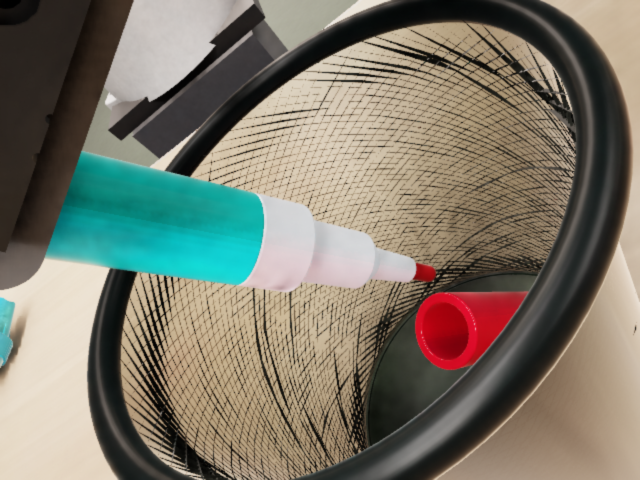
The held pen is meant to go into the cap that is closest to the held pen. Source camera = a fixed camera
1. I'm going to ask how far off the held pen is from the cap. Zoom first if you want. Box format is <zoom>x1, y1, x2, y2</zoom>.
<zoom>220, 100, 540, 420</zoom>
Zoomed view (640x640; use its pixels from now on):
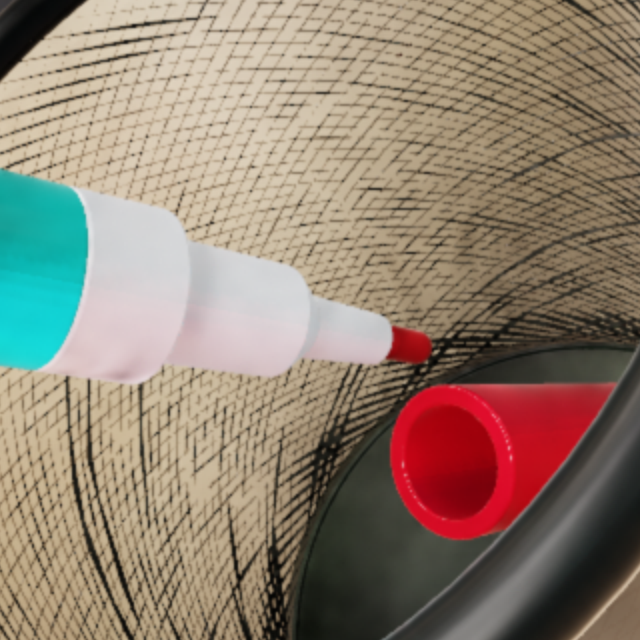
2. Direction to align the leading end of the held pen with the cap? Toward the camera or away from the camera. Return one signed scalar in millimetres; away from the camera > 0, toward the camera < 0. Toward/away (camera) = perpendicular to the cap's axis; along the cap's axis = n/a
+2
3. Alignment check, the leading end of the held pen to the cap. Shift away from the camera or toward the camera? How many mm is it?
Away, 2 mm
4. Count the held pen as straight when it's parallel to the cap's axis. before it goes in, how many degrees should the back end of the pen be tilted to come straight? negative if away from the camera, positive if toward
+6°
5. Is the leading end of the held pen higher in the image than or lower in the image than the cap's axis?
Higher
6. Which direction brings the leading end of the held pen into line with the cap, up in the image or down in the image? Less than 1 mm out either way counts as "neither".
Down
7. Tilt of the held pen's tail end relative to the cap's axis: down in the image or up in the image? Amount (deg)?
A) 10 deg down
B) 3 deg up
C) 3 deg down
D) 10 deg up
D
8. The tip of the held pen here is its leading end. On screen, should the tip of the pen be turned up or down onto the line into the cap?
up
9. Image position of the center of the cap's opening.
(447, 461)
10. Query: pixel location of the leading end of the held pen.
(426, 349)
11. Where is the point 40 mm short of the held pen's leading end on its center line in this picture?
(87, 284)
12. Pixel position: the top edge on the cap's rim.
(441, 404)
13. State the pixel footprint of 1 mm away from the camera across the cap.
7.4
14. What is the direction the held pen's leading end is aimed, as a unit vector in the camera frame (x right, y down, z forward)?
[0.84, 0.17, 0.51]
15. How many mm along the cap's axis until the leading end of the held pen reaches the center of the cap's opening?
4 mm
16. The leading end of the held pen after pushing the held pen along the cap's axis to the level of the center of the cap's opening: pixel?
(452, 348)
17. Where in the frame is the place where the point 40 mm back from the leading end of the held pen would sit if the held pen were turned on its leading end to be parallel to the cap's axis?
(110, 357)
